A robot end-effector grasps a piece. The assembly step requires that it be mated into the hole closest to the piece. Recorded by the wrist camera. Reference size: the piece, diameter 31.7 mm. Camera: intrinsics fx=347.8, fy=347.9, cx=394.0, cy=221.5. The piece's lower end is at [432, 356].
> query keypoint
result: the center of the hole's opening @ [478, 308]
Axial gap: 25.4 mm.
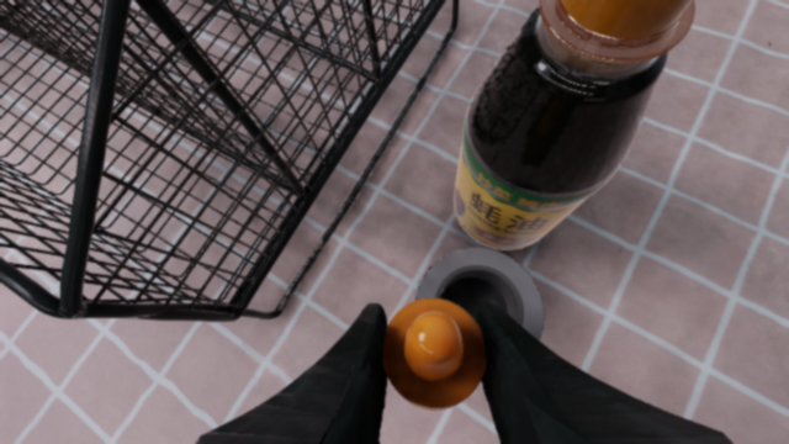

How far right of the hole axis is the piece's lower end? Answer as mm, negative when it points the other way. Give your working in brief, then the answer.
Leading end at [432, 356], hole at [478, 308]
Gap along the axis ≈ 25.4 mm
Pushed straight in, it lands at [432, 351]
Its miss has a component of 47.6 px left
Scale that way ≈ 2.49 px/mm
Offset = 47.6 / 2.49 = 19.1 mm
So: -19.1
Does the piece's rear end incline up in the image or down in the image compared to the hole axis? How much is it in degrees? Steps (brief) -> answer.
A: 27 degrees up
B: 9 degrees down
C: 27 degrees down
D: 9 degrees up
Leading end at [432, 356]
30 mm back along its center line: [433, 344]
If it were straight, that would be at [432, 365]
The difference has a component of 20.4 px up in the image
At about 4.21 px/mm, that's 20.4 / 4.21 = 4.8 mm
Its rear end leans asin(4.8 / 30) = 9° that way, so its leading end points down in the image
So: D
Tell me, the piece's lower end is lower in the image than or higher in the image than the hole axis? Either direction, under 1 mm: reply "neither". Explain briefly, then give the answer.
Leading end at [432, 356], hole at [478, 308]
Gap along the axis ≈ 25.4 mm
Pushed straight in, it lands at [432, 351]
Its miss has a component of 42.6 px down in the image
Scale that way ≈ 2.58 px/mm
Offset = 42.6 / 2.58 = 16.5 mm
So: Lower
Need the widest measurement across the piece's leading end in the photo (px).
103 px
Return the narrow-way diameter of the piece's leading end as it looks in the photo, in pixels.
95 px
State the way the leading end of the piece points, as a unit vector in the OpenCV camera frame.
[0.09, 0.44, 0.89]
